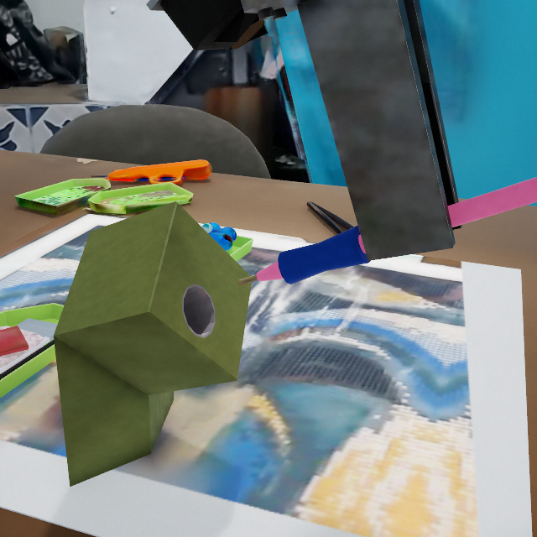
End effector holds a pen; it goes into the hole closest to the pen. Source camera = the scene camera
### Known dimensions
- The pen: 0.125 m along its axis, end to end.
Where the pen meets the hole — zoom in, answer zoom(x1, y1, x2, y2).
zoom(110, 170, 360, 420)
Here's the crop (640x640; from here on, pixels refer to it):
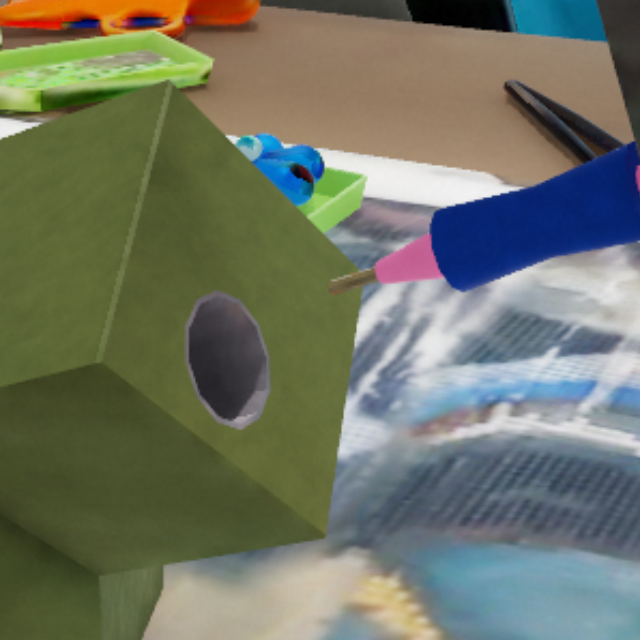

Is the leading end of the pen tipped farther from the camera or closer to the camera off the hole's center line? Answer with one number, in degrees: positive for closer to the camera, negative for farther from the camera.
-0.8

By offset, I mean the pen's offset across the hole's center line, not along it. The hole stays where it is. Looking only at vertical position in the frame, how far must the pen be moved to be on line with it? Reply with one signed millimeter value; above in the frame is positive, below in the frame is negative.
-5.9 mm

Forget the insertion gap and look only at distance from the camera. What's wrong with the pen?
Too far from the camera.

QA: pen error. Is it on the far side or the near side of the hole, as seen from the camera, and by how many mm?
Far side, 7.5 mm

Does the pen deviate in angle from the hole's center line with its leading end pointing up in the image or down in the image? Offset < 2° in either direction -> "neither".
down

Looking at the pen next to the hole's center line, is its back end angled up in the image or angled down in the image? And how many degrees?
up, 2.6°
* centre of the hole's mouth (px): (228, 359)
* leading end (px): (331, 288)
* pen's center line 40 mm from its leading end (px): (602, 203)
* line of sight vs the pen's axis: 58.0°
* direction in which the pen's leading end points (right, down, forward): [-0.83, 0.27, 0.49]
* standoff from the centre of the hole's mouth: 13.4 mm
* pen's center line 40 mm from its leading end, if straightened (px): (608, 217)
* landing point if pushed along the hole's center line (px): (250, 309)
